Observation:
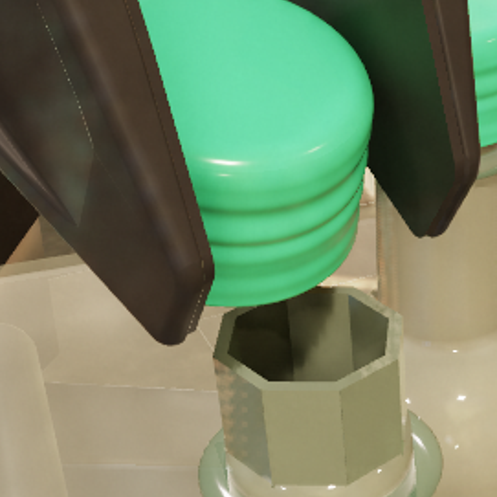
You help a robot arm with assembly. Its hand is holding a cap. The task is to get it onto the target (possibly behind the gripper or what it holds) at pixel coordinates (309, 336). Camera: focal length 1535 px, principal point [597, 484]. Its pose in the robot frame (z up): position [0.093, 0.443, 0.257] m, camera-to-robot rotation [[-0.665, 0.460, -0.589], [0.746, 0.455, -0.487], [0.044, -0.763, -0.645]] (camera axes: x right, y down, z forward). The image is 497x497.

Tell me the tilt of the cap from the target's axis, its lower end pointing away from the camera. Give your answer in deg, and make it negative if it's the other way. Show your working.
If it were straight, the cap would be seen about 60° from end-on
It's seen about 46° from end-on
Its top leans 60 - 46 = 14° towards the camera, so its lower end points away from the camera
=> 14

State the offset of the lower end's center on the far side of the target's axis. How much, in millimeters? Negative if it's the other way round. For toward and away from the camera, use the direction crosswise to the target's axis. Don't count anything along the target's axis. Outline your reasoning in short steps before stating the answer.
Lower end at [220, 207], target at [309, 336]
Gap along the axis ≈ 18.4 mm
Pushed straight on, it lands at [241, 366]
Its miss has a component of 24.6 px towards the camera
Scale that way ≈ 5.61 px/mm
Offset = 24.6 / 5.61 = 4.4 mm
=> -4.4

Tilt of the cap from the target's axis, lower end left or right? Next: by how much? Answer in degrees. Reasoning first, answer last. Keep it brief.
Lower end at [220, 207]
10 mm back along its center line: [225, 125]
If it were straight, that would be at [207, 109]
The difference has a component of 16.0 px right
At about 11.51 px/mm, that's 16.0 / 11.51 = 1.4 mm
Its top leans asin(1.4 / 10) = 8° that way, so its lower end points left
=> Left, 8°

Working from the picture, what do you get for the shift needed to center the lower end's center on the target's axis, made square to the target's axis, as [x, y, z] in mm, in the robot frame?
[-8.4, 0.6, 0.0]

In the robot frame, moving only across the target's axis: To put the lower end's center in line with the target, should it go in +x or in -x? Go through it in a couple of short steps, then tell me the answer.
Move right ≈ 7.2 mm, along [-0.81, 0.58, 0.00]
Move away from the camera ≈ 4.4 mm, along [-0.58, -0.81, 0.00]
x: 7.2 × -0.81 + 4.4 × -0.58 = -8.4 mm
=> -x

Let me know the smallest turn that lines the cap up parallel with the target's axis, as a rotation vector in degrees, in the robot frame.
[16, -2, 0]

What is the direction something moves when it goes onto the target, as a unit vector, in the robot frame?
[0.00, 0.00, -1.00]

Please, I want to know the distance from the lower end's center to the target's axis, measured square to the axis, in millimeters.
8.4 mm
